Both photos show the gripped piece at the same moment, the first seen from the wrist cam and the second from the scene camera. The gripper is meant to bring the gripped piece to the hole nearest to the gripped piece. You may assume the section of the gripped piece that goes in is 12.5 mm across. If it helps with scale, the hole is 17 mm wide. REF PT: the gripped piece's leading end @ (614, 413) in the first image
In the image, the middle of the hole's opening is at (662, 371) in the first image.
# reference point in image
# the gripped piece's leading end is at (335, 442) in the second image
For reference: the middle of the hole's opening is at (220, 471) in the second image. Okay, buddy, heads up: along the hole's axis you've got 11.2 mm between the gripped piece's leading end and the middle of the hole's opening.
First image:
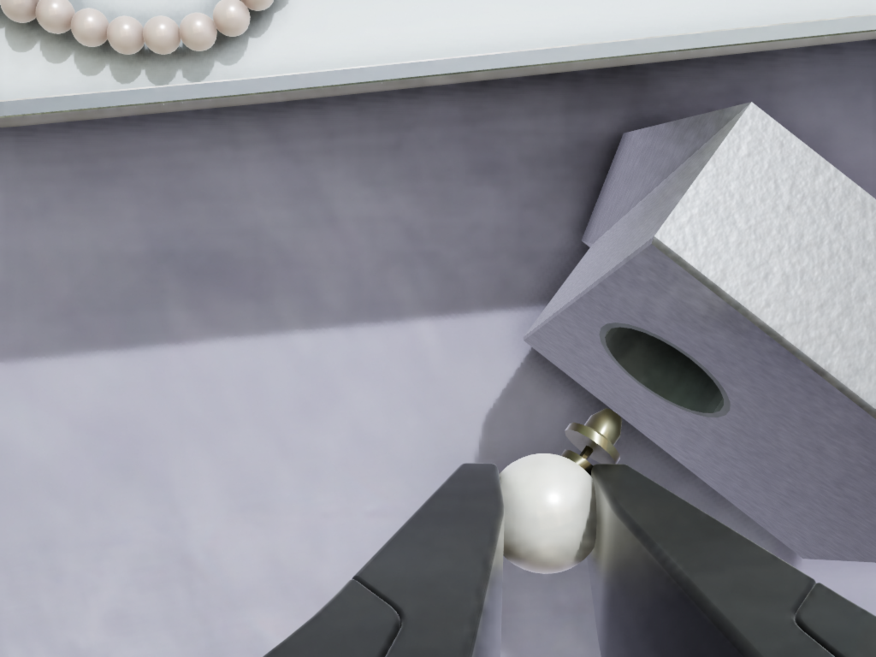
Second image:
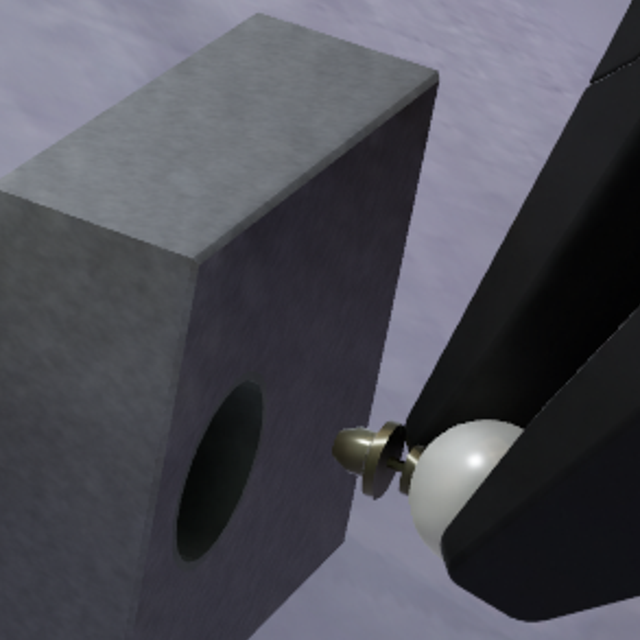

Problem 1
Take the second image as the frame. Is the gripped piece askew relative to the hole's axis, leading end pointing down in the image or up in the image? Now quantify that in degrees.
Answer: 0°

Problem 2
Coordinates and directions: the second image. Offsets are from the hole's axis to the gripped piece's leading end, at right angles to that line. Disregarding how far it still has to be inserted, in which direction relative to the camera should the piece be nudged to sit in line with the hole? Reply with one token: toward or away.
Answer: away

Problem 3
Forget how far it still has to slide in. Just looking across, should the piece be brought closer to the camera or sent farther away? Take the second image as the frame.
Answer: farther away

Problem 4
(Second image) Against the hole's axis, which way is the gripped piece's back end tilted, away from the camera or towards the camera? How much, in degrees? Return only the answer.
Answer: 1° towards

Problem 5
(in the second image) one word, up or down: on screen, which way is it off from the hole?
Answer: up

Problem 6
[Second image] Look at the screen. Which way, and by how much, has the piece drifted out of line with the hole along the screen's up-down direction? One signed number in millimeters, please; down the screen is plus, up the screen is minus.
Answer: -5.8 mm
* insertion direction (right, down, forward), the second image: [-0.89, -0.31, 0.34]
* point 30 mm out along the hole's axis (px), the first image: (527, 568)
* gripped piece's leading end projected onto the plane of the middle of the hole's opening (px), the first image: (666, 338)
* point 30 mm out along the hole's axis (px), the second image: (535, 590)
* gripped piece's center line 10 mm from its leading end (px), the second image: (443, 481)
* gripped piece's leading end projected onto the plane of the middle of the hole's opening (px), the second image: (218, 398)
